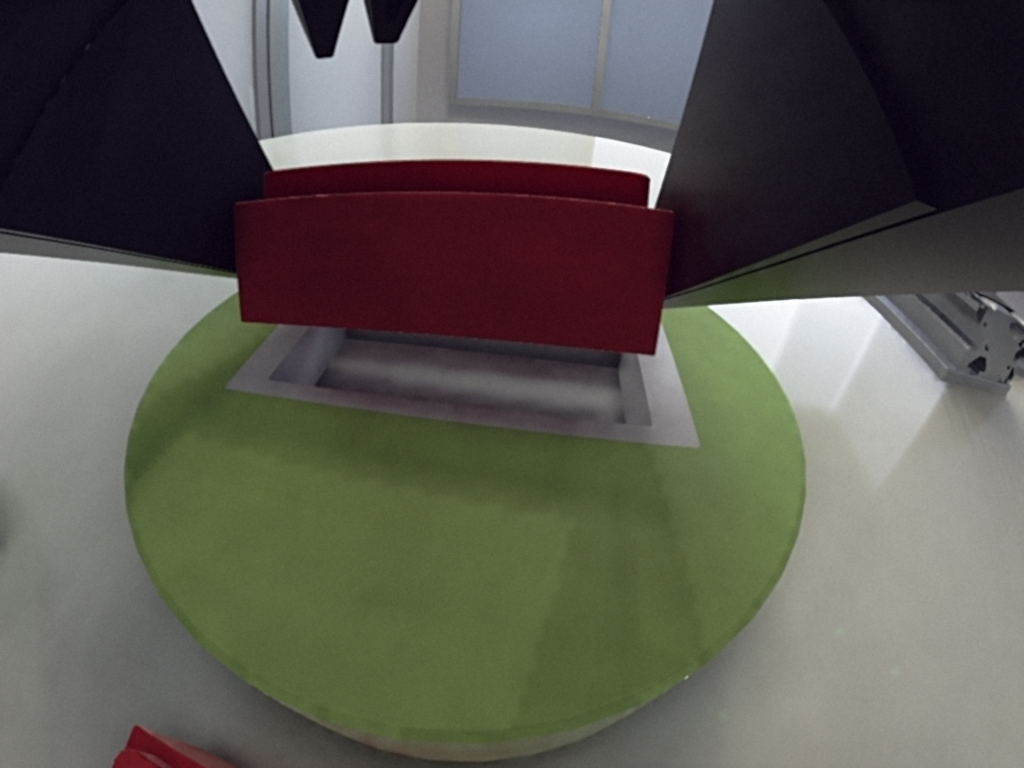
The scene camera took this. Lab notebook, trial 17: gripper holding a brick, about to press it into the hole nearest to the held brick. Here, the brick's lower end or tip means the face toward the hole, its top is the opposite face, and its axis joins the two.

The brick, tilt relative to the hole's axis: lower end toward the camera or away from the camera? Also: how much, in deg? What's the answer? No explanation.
toward, 17°
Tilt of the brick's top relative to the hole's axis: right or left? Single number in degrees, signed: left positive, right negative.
-2
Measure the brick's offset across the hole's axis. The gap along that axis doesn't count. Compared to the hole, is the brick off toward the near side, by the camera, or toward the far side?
Toward the near side, 1.2 mm.
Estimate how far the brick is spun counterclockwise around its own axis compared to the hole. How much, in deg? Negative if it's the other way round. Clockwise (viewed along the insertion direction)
-2
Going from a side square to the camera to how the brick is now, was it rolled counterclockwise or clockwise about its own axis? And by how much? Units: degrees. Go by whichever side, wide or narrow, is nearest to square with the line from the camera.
clockwise, 14°
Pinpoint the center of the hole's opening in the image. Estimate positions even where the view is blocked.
(464, 345)
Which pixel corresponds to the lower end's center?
(449, 310)
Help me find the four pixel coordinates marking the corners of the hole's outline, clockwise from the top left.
(339, 292), (629, 321), (652, 426), (266, 379)
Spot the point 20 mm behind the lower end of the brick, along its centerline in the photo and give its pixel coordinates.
(453, 192)
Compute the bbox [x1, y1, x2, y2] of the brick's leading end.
[239, 288, 656, 357]
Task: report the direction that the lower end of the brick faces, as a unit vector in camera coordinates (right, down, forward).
[-0.06, 0.93, 0.37]
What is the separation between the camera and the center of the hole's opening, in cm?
8.1 cm
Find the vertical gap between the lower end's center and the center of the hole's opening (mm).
7.9 mm
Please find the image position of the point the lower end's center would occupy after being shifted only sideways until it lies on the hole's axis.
(465, 307)
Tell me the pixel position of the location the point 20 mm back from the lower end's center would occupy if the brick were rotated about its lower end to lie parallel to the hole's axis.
(449, 195)
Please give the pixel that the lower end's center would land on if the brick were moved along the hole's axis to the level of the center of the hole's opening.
(449, 349)
